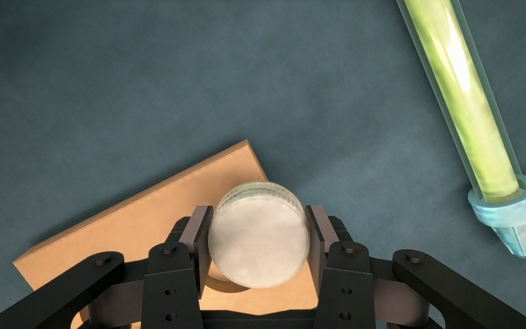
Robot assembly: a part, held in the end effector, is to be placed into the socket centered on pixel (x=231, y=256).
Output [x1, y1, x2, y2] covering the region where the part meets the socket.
[140, 59, 410, 329]
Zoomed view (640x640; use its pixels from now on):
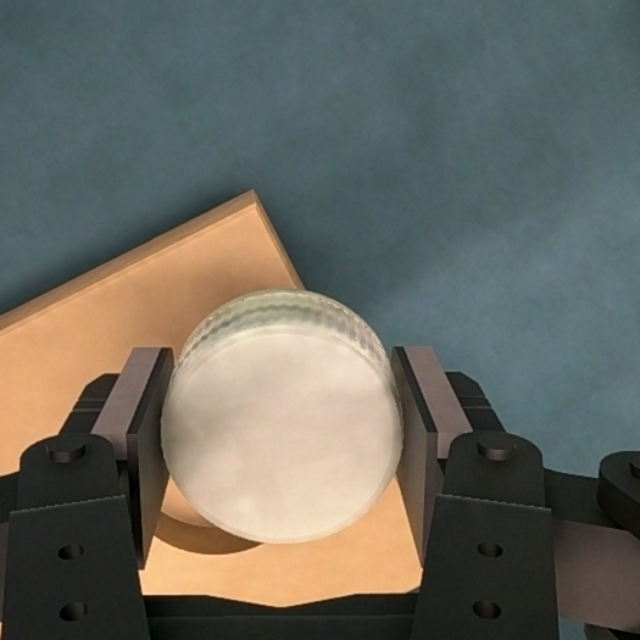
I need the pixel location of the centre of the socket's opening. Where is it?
[217, 467]
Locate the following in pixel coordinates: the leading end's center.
[283, 394]
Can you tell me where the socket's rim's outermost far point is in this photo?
[223, 554]
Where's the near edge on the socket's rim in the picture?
[211, 374]
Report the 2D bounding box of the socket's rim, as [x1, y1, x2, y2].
[117, 373, 316, 554]
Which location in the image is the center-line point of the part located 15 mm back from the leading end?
[282, 429]
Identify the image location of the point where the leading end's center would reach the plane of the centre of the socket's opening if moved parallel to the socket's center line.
[275, 349]
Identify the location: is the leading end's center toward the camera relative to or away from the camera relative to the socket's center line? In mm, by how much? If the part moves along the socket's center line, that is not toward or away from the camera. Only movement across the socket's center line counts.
Toward, 26.6 mm
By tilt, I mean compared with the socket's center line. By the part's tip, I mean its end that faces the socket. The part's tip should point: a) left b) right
a
